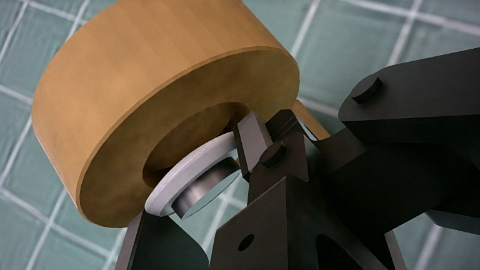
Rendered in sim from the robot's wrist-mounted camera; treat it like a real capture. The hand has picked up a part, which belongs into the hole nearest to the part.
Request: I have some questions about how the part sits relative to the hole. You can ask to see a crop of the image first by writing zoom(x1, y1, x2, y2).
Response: zoom(80, 0, 350, 270)
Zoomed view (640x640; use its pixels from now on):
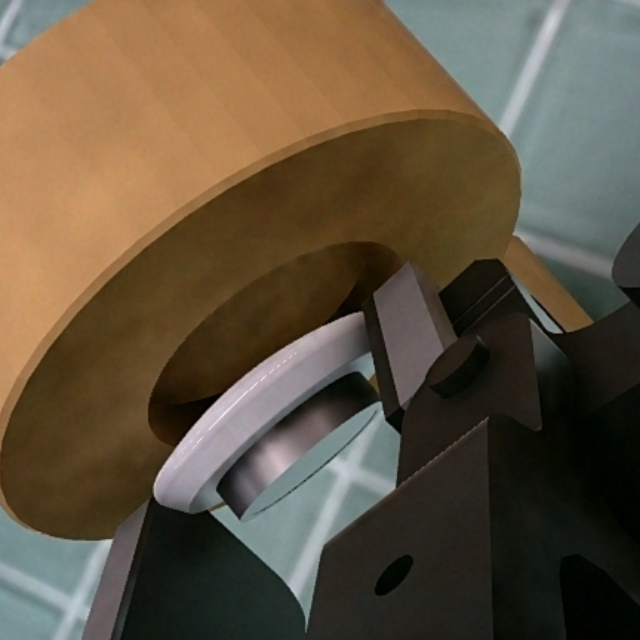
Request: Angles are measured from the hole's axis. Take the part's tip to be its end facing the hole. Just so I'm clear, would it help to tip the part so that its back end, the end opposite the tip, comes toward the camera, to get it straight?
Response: Yes
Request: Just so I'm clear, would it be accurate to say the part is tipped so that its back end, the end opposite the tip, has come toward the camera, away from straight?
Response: No
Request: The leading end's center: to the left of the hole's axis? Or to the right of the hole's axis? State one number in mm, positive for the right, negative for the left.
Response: -4.8
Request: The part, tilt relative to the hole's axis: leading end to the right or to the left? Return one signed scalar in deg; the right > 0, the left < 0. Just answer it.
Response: -4
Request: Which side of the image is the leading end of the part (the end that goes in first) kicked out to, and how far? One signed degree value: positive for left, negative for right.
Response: 4°
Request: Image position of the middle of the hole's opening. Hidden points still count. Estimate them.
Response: [281, 349]
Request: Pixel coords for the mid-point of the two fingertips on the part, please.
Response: [333, 478]
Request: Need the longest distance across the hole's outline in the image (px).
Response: 302 px
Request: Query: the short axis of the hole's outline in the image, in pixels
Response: 131 px
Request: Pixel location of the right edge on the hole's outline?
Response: [402, 262]
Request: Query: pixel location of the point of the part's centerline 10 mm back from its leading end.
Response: [309, 456]
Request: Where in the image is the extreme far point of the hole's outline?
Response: [313, 398]
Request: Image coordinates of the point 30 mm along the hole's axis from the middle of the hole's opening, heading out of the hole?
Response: [448, 577]
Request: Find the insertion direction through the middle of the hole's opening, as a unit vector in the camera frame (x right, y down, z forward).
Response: [-0.56, -0.72, 0.41]
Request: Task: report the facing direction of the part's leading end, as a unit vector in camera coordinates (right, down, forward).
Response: [-0.64, -0.75, 0.17]
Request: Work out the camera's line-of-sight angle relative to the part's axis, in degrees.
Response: 78 degrees
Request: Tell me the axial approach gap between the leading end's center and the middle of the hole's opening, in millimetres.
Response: 1.3 mm
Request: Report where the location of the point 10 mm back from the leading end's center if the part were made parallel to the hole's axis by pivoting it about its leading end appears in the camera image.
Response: [300, 455]
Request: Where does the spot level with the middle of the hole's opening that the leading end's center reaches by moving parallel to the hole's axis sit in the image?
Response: [242, 373]
